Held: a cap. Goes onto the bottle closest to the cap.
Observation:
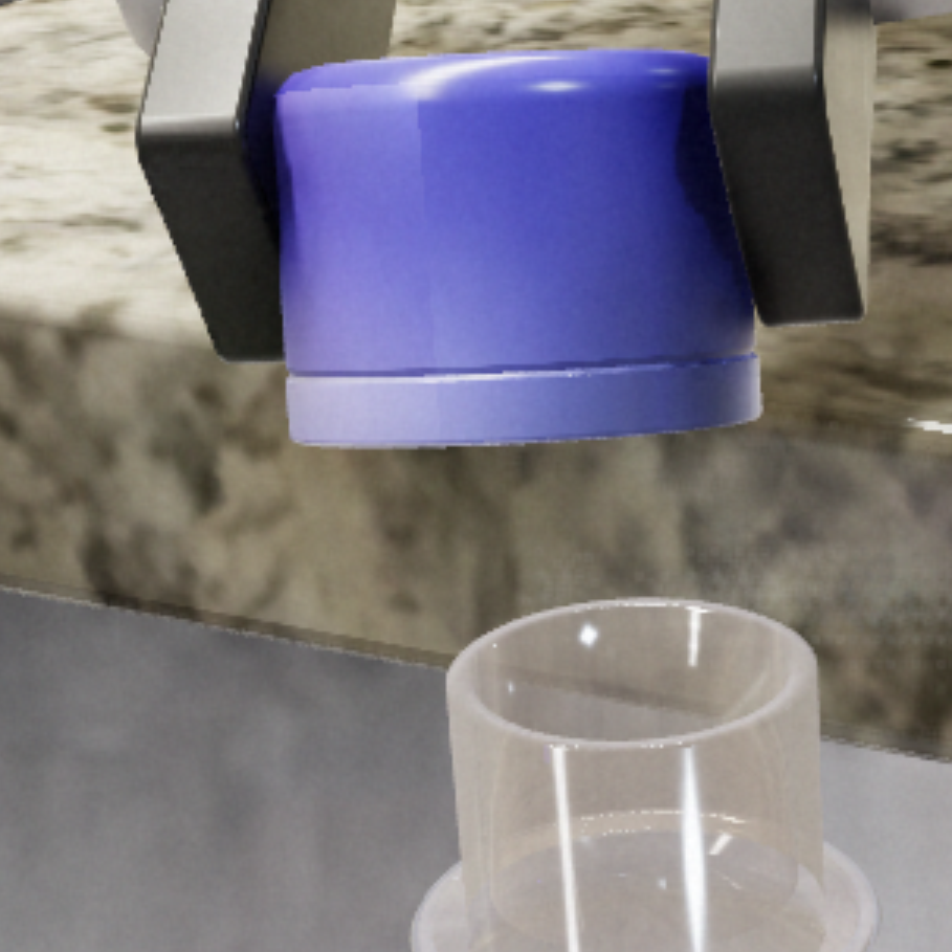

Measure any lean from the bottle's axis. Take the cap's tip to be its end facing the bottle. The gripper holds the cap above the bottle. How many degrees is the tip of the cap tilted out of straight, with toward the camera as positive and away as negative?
+17°

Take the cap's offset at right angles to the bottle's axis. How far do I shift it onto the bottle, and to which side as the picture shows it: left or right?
5.9 mm to the right

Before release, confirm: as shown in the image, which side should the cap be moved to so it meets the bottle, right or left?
Right

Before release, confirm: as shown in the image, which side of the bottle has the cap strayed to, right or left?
Left
